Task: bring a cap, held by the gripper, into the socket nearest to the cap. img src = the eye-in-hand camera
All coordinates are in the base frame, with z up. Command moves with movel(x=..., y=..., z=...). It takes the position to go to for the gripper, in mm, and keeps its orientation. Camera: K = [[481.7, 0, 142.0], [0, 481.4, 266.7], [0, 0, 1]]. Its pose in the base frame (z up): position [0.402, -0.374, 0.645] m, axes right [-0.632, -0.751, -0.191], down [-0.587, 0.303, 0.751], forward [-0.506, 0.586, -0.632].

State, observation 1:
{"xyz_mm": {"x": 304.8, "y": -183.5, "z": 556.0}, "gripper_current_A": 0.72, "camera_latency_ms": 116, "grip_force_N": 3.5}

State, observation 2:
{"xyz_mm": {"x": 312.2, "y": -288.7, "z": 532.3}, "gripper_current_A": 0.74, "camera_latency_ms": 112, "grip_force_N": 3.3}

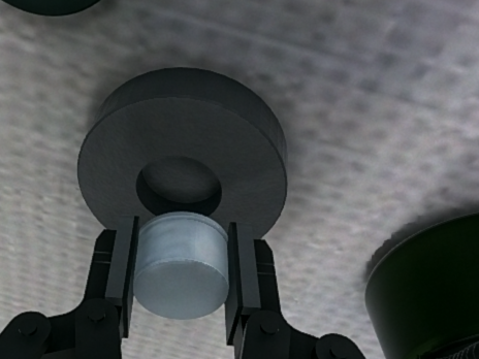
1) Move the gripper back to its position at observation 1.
movel(x=304.8, y=-183.5, z=556.0)

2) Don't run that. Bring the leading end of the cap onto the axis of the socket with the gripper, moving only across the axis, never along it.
movel(x=315.5, y=-284.1, z=532.3)

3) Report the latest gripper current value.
0.74 A

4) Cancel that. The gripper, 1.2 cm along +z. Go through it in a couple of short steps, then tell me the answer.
Now at {"x": 312.2, "y": -288.7, "z": 532.3}
Move by {"x": 0.0, "y": 0.0, "z": 12.0}
x: 312.2 + 0.0 = 312.2
y: -288.7 + 0.0 = -288.7
z: 532.3 + 12.0 = 544.3
So: movel(x=312.2, y=-288.7, z=544.3)
